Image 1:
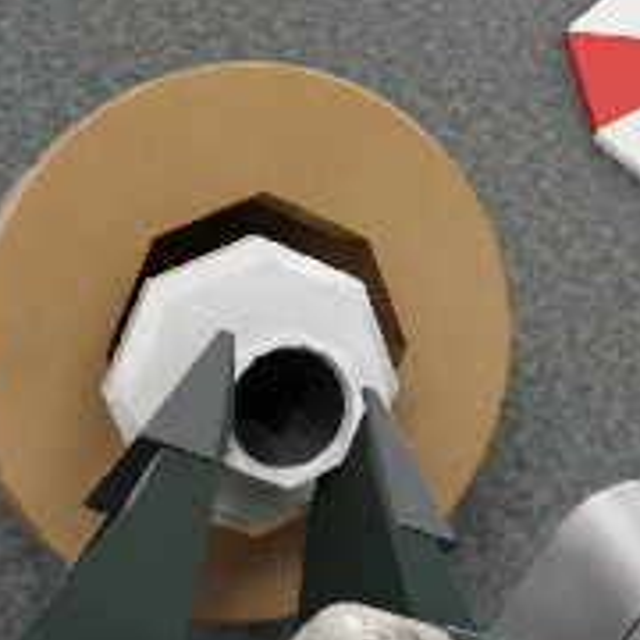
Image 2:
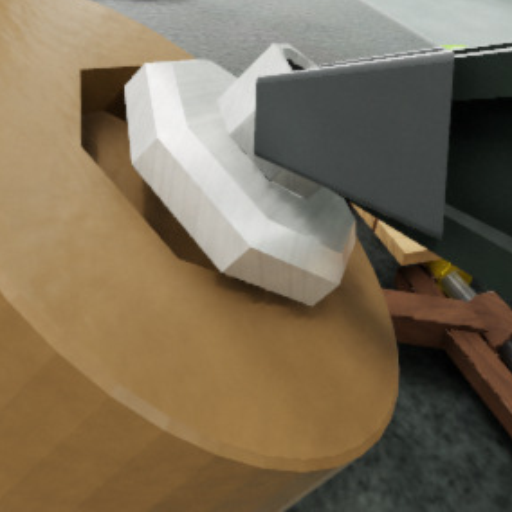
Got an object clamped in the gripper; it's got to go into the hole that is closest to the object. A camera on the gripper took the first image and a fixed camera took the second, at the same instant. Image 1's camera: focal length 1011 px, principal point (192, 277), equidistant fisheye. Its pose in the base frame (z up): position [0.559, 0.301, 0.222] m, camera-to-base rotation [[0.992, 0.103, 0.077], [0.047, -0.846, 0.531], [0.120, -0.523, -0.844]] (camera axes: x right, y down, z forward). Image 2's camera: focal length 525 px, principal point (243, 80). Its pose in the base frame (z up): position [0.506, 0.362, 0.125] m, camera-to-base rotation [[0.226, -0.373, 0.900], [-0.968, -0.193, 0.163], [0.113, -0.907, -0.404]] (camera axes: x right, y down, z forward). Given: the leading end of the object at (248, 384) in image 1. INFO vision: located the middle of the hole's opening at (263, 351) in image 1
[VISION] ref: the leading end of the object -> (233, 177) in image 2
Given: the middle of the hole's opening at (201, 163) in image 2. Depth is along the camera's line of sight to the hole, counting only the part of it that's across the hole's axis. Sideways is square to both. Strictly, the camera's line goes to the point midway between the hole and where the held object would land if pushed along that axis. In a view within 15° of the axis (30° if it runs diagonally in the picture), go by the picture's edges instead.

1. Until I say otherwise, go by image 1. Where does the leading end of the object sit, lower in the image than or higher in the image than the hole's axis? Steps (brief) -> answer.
Leading end at (248, 384), hole at (263, 351)
Gap along the axis ≈ 3.3 mm
Pushed straight in, it lands at (242, 381)
Its miss has a component of 36.6 px down in the image
Scale that way ≈ 5.85 px/mm
Offset = 36.6 / 5.85 = 6.3 mm
=> lower

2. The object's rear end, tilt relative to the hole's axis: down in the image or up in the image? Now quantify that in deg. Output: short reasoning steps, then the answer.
Leading end at (248, 384)
20 mm back along its center line: (285, 407)
If it were straight, that would be at (287, 404)
The difference has a component of 4.3 px down in the image
At about 6.72 px/mm, that's 4.3 / 6.72 = 0.6 mm
Its rear end leans asin(0.6 / 20) = 2° that way, so its leading end points up in the image
=> down, 2 degrees
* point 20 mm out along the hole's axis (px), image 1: (304, 366)
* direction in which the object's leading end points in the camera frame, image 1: [-0.22, -0.07, 0.97]
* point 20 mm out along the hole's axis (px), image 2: (273, 86)
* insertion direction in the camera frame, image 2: [-0.65, 0.71, 0.27]
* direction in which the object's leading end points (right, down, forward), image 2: [-0.67, 0.68, 0.28]
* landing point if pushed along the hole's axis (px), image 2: (220, 190)
